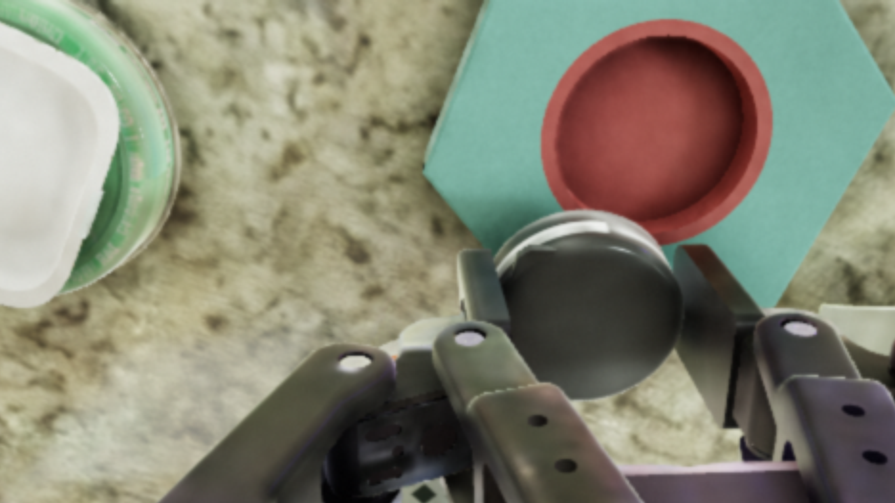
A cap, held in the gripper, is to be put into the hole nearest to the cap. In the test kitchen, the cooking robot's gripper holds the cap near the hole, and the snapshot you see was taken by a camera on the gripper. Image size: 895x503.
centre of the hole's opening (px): (655, 139)
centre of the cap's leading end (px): (575, 291)
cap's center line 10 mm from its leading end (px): (582, 316)
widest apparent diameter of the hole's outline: 210 px
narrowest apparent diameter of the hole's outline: 189 px
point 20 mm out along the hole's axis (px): (681, 161)
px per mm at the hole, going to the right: 4.7
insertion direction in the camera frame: [0.03, -0.37, 0.93]
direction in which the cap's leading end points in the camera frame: [0.01, -0.51, 0.86]
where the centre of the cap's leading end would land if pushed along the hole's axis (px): (569, 275)

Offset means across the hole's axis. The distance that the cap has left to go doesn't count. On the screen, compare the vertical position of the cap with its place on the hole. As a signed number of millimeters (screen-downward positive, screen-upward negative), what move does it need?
-31.5 mm

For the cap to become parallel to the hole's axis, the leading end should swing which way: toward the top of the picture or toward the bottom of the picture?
down

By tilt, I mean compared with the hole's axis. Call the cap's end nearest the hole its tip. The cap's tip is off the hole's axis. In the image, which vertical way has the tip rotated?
Up
